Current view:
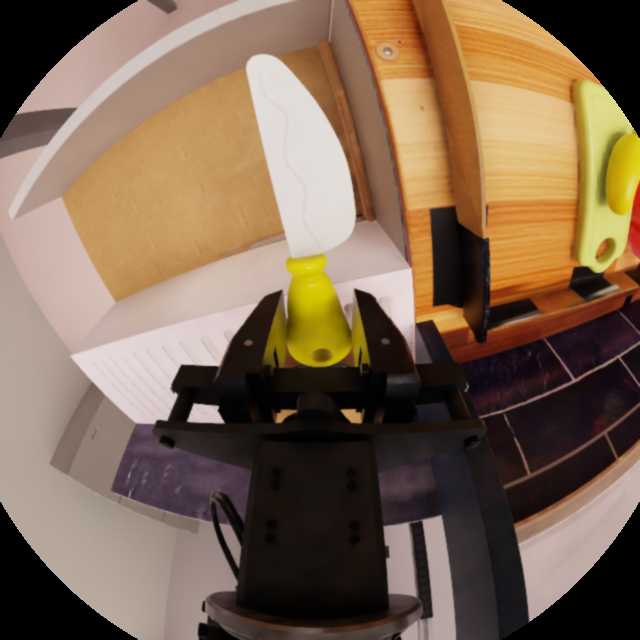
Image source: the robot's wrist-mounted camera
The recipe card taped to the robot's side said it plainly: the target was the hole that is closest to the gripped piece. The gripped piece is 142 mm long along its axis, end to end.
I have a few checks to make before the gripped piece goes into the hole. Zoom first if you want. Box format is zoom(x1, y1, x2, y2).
zoom(130, 130, 460, 460)
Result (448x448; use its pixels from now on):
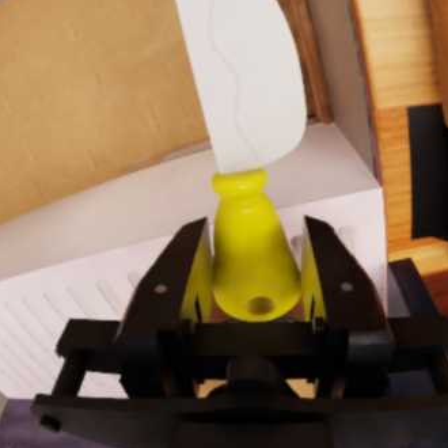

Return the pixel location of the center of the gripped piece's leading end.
[262, 316]

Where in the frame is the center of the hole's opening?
[256, 333]

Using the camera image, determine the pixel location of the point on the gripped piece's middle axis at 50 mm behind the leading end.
[244, 200]

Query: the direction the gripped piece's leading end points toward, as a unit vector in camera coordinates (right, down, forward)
[0.11, 0.81, 0.58]

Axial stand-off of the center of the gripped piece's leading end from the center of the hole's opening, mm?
3 mm

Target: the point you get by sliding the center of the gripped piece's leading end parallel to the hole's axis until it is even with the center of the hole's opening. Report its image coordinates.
[262, 320]

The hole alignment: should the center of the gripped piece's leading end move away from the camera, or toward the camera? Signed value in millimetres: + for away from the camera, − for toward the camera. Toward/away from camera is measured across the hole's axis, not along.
-6

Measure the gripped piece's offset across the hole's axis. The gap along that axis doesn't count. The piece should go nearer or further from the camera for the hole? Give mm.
Nearer, 6 mm.

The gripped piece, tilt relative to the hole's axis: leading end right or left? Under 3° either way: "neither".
right

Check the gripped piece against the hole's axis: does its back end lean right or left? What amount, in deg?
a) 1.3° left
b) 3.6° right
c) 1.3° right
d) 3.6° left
d

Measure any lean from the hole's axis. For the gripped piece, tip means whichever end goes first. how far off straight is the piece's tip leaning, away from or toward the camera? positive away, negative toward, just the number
-2.1°

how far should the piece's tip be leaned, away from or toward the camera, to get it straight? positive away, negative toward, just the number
+2.1°
